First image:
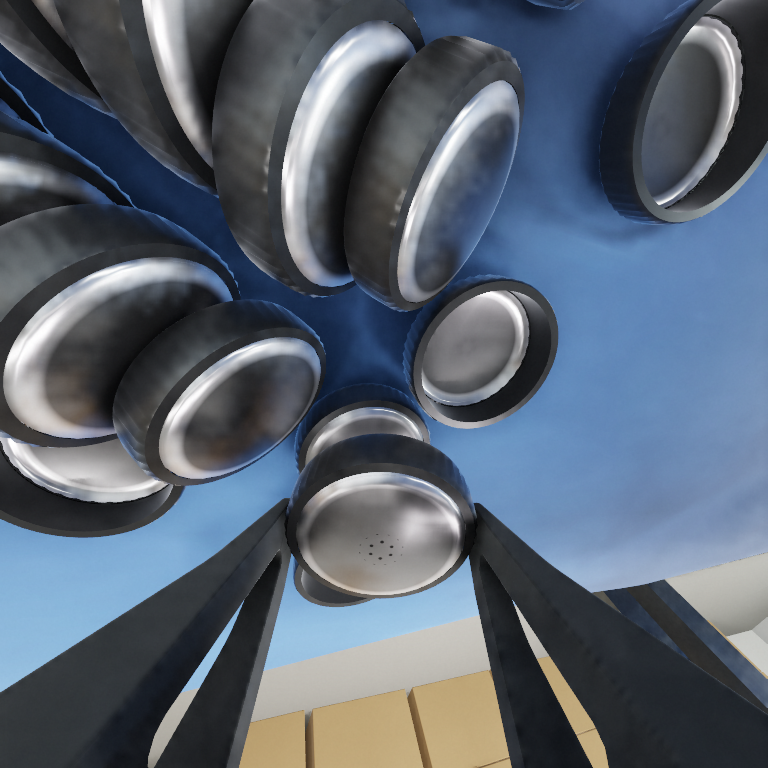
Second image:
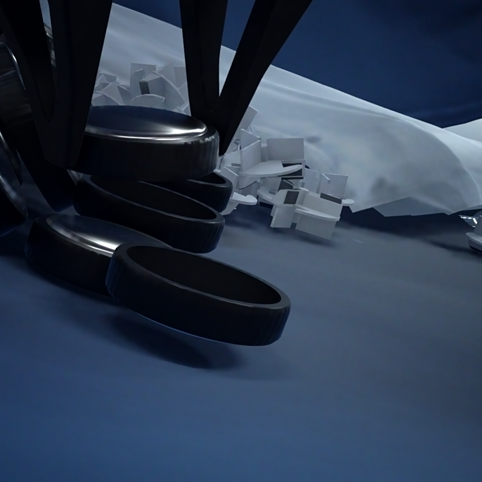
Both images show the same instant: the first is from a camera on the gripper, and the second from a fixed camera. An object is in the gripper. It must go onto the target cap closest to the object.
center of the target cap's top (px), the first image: (369, 464)
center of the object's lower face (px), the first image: (381, 506)
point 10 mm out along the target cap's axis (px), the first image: (374, 482)
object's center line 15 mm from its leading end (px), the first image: (381, 546)
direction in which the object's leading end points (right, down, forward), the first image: [-0.01, -0.40, 0.92]
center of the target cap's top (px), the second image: (118, 230)
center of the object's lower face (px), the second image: (132, 160)
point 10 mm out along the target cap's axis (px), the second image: (127, 202)
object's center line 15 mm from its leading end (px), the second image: (135, 117)
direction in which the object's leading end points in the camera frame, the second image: [-0.09, 0.96, 0.28]
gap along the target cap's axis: 24 mm
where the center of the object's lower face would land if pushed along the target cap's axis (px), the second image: (111, 227)
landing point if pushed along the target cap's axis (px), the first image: (366, 458)
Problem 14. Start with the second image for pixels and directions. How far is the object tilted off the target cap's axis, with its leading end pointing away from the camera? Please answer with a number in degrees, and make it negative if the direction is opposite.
5.6
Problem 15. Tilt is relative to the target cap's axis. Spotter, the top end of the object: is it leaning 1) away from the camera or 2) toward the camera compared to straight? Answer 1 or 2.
2
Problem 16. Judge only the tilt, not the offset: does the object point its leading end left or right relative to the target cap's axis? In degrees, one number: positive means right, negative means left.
12.9
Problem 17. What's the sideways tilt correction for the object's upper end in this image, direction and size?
Right, 12.9°
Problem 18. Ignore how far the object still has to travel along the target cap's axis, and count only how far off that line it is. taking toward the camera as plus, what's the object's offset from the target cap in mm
-2 mm
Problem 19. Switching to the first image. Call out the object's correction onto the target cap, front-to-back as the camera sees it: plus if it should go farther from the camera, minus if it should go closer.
+3 mm
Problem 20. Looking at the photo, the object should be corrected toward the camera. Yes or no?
No
